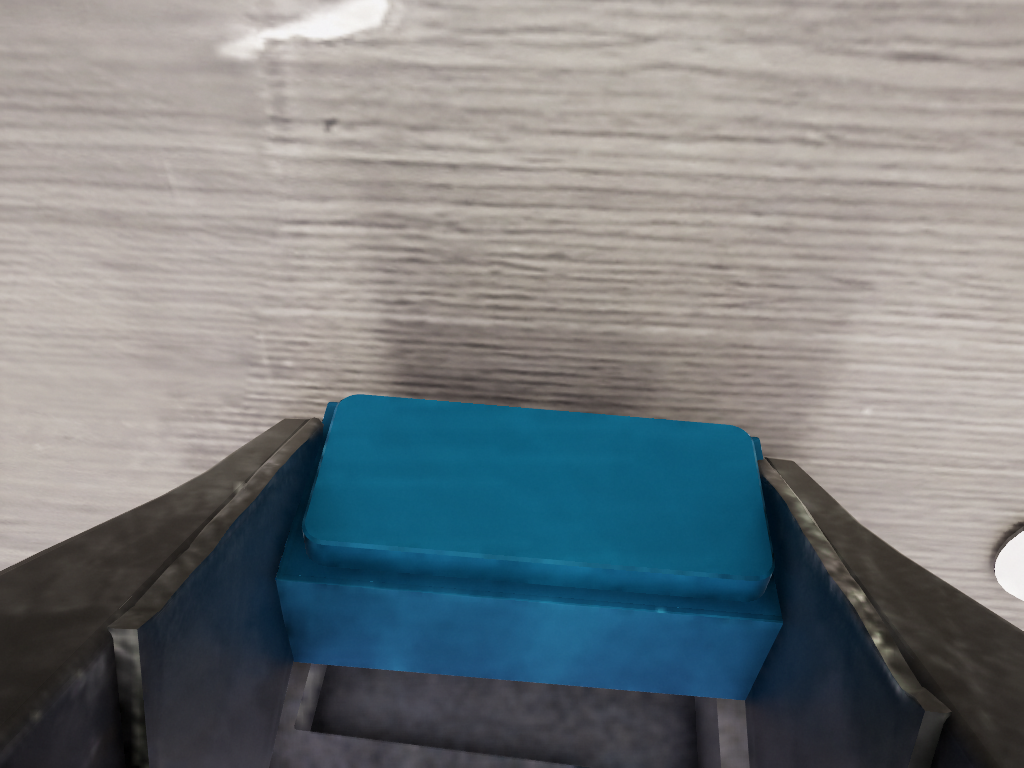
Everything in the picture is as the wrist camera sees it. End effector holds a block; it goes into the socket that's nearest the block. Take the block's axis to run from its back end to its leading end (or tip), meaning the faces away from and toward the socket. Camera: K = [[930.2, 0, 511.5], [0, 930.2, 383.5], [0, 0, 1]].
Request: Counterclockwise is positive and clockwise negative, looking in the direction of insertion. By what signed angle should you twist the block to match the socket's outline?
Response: -2°

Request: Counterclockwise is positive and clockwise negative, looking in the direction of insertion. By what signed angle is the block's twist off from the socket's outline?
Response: +2°

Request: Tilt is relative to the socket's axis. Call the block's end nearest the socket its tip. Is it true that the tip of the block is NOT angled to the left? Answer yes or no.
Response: yes
